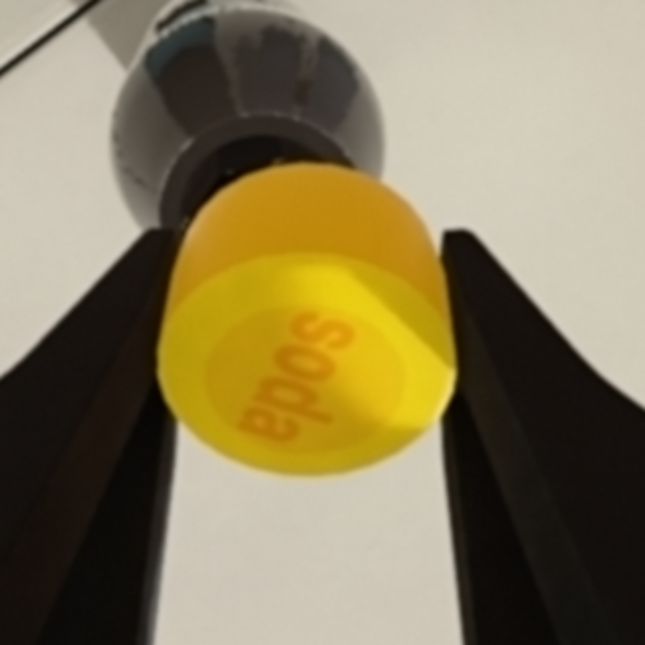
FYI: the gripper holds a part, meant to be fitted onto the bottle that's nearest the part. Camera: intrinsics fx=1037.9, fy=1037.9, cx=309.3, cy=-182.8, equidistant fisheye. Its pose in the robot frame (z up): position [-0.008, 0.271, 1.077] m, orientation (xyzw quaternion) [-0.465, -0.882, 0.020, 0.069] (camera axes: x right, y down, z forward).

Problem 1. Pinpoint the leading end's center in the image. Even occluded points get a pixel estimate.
[309, 275]
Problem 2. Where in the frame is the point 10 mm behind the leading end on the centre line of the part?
[307, 328]
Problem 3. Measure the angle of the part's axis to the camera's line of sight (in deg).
33°
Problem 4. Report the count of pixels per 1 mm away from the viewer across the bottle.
7.1
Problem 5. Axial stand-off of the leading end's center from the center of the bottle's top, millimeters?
24 mm
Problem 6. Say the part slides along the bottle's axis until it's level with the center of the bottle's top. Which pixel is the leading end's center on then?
[289, 214]
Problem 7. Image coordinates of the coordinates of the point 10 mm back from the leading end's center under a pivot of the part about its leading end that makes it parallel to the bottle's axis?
[319, 308]
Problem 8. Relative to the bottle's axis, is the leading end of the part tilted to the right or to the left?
right
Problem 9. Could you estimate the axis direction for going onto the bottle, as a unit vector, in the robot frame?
[0.00, 0.00, -1.00]
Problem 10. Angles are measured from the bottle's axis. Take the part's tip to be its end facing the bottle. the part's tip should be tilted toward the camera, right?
no
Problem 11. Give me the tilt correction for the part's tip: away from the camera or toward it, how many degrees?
Away from the camera, 12°
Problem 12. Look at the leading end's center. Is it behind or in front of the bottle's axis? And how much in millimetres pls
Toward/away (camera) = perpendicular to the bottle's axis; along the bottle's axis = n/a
in front, 3 mm
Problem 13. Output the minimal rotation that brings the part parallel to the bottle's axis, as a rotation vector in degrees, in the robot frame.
[2, -15, 0]
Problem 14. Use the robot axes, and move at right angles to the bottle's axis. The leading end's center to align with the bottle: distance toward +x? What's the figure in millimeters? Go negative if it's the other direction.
5
